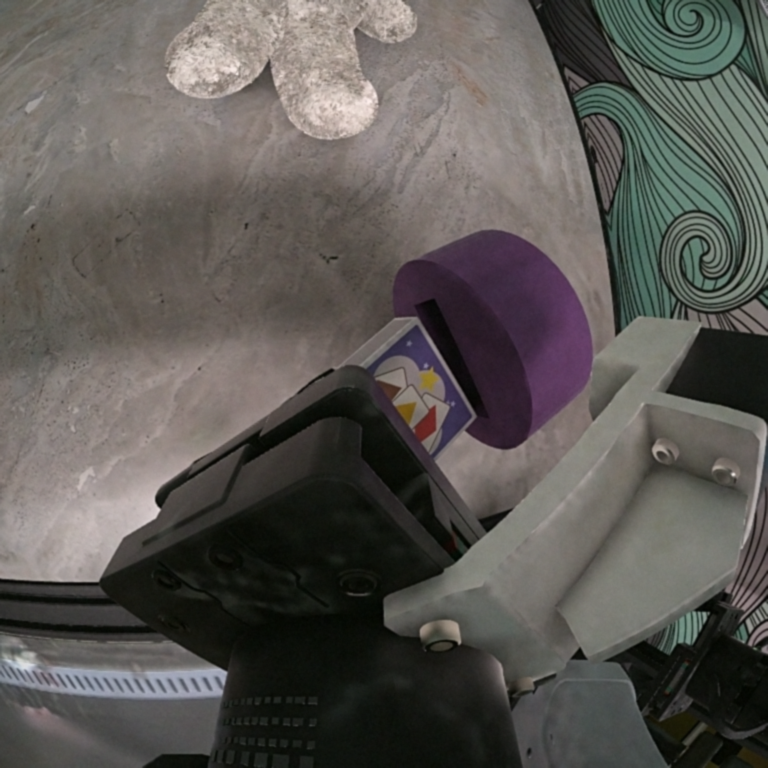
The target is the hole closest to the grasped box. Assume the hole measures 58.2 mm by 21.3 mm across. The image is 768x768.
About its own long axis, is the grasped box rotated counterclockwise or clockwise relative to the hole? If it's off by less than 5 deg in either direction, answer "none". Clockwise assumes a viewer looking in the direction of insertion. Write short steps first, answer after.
Across its leading end, its midline runs from x=406, y=316 to x=465, y=412
Matched to the hole, that would run from x=401, y=317 to x=471, y=413
So it's rolled about 9° clockwise
Answer: clockwise

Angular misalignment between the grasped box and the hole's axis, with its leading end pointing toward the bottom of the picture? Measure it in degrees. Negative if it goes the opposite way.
-11

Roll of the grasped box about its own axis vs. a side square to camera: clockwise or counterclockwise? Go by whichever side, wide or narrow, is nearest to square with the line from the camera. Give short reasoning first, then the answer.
Across its leading end, its midline runs from x=406, y=316 to x=465, y=412
Square to the camera, that would run from x=395, y=323 to x=481, y=412
So it's rolled about 28° clockwise
Answer: clockwise

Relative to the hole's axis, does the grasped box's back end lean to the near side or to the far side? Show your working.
If it were straight, the grasped box would be seen about 67° from end-on
It's seen about 66° from end-on
Its back end leans 67 - 66 = 1° to the near side, so its leading end points to the far side
Answer: near side
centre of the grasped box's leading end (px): x=438, y=367
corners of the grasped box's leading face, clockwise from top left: x=395, y=316, x=418, y=315, x=478, y=416, x=454, y=409
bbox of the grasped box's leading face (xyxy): [395, 315, 478, 416]
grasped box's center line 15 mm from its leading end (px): x=415, y=389
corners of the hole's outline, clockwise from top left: x=413, y=305, x=434, y=298, x=490, y=418, x=465, y=413
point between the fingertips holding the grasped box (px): x=368, y=429
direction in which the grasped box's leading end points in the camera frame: [0.71, -0.65, 0.29]
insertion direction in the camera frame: [0.83, -0.49, 0.26]
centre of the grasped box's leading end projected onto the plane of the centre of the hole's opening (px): x=451, y=359
